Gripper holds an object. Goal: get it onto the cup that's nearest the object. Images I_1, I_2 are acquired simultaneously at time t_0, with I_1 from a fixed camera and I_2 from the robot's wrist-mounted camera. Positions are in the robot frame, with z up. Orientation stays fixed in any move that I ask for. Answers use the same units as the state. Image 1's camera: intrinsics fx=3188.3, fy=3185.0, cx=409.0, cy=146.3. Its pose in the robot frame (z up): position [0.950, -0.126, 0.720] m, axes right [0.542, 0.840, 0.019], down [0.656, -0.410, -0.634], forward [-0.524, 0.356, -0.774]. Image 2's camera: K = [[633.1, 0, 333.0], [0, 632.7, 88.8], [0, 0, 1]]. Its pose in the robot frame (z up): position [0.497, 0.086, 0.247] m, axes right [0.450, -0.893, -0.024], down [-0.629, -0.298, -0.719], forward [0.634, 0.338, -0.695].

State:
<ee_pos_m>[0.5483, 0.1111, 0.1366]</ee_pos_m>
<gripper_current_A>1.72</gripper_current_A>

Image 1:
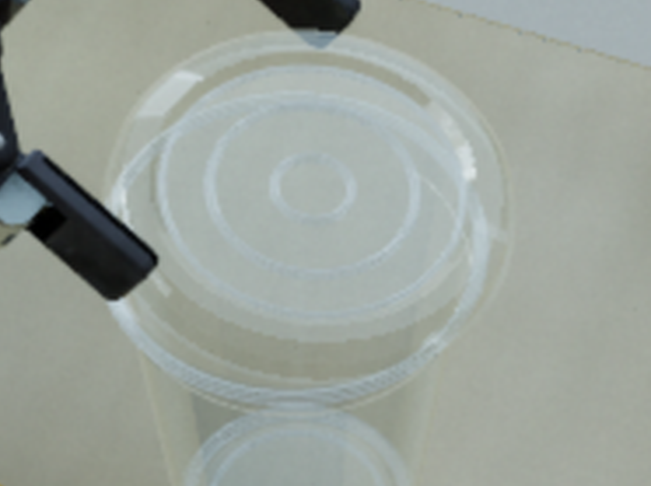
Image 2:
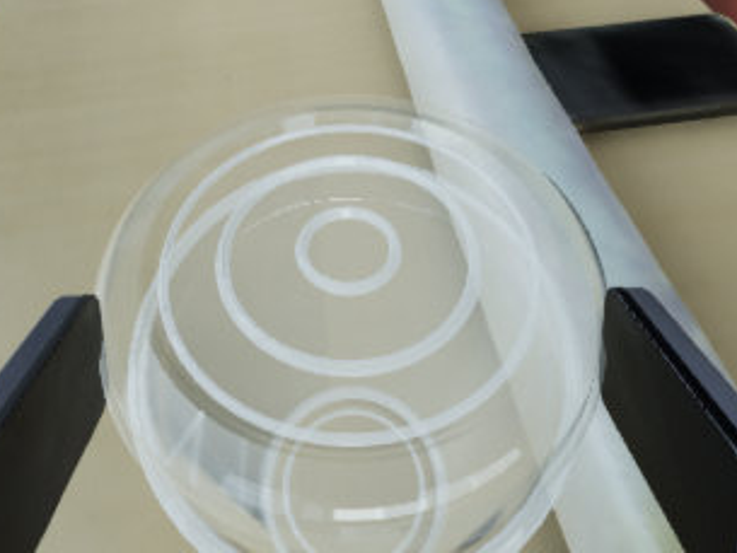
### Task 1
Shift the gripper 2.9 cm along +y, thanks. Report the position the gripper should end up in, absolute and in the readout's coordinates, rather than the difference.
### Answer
[0.5483, 0.1401, 0.1366]
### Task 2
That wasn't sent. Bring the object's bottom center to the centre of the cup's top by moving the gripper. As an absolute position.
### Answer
[0.5447, 0.1084, 0.1229]
